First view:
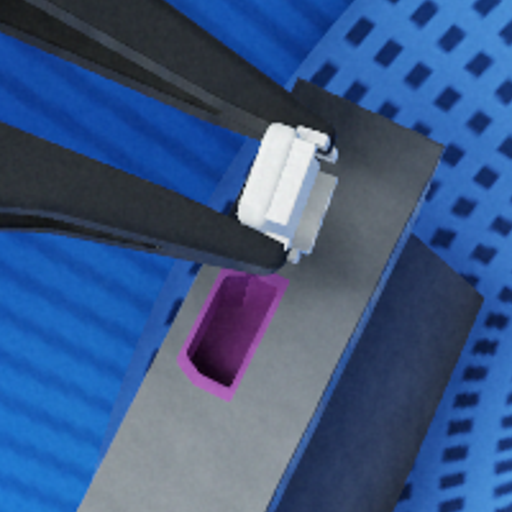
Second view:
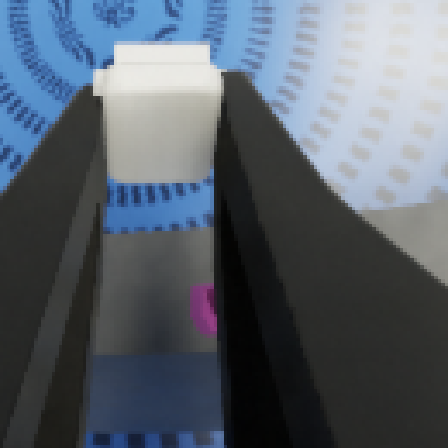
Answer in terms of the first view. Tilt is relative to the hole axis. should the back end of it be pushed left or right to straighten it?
right
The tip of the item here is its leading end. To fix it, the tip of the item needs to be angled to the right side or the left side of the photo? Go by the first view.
It needs to be angled to the left side.
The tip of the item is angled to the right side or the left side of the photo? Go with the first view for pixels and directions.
It is angled to the right side.
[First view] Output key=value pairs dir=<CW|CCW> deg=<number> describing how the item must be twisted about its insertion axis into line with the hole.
dir=CW deg=4
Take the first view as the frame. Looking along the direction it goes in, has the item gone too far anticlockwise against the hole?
Yes
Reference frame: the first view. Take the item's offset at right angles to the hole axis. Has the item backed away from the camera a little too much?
Yes
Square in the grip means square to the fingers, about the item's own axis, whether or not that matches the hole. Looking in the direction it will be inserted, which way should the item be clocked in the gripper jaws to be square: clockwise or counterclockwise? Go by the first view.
Clockwise
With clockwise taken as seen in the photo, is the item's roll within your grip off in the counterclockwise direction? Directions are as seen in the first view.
Yes
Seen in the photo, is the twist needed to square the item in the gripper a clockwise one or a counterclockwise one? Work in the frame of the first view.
It's a clockwise twist.
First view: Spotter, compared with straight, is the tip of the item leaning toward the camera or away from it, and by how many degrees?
Away from the camera, 13°
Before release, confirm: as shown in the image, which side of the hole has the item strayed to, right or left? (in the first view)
Right
